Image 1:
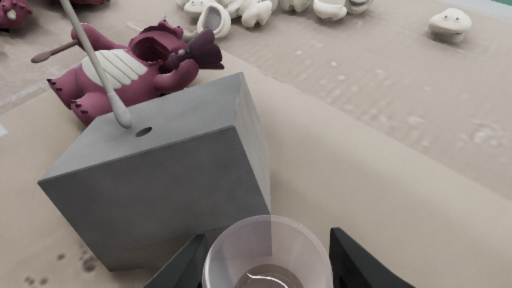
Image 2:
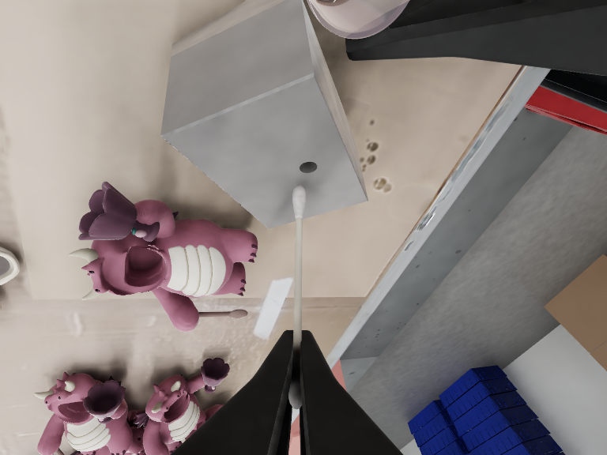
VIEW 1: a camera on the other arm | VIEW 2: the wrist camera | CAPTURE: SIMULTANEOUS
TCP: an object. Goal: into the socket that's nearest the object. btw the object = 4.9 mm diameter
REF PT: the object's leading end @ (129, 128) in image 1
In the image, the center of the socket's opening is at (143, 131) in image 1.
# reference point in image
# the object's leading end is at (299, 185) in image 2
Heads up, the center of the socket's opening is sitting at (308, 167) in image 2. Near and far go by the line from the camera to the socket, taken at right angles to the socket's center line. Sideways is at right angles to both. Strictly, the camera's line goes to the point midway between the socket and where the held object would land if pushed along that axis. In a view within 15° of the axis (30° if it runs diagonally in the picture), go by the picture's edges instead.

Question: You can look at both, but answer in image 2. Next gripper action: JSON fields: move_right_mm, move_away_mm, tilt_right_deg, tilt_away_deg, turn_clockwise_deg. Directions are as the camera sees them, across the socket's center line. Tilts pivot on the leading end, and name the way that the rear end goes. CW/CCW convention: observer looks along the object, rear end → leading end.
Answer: {"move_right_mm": 4.0, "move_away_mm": -9.5, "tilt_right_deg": 6, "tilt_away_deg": -2, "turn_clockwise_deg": 0}
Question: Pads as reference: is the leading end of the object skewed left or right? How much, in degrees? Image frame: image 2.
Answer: Left, 1 degree
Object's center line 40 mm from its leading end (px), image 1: (71, 16)
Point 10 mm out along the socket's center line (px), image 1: (129, 106)
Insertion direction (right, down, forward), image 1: [0.31, 0.82, 0.48]
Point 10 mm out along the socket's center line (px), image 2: (311, 191)
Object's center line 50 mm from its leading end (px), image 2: (297, 324)
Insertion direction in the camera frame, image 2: [-0.10, -0.88, 0.46]
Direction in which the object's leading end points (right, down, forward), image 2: [0.00, -0.91, 0.42]
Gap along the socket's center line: 0.2 mm
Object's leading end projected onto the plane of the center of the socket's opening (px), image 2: (299, 184)
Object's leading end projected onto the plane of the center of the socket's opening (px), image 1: (129, 129)
